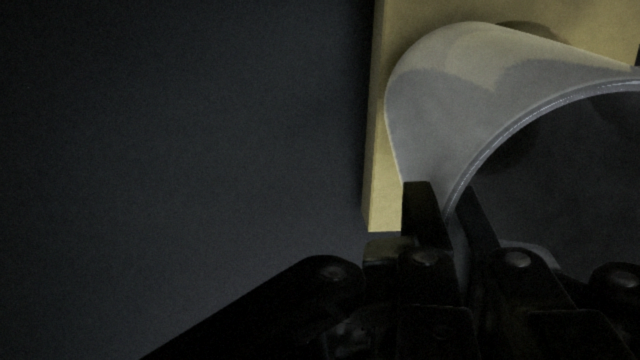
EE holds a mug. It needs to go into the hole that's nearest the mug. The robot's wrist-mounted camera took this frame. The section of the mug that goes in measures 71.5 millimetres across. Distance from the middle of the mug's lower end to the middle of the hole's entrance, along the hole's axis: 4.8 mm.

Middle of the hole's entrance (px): (505, 104)
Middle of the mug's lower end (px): (462, 101)
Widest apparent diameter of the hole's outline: 172 px
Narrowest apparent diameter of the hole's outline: 146 px
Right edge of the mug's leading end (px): (541, 100)
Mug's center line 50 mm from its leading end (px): (499, 141)
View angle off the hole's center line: 29°
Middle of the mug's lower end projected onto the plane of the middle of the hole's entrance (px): (459, 98)
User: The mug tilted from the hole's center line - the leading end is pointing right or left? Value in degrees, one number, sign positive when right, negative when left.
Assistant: +2
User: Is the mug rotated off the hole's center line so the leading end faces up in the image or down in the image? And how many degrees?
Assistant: Down, 3°
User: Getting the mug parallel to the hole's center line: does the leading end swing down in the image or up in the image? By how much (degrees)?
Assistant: Up, 3°
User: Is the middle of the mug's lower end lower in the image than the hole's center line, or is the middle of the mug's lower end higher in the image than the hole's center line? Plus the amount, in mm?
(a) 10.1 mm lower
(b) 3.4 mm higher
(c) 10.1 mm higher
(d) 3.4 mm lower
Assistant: b
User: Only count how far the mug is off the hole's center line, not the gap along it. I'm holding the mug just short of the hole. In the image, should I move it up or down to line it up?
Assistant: down
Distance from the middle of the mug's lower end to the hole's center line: 21.2 mm
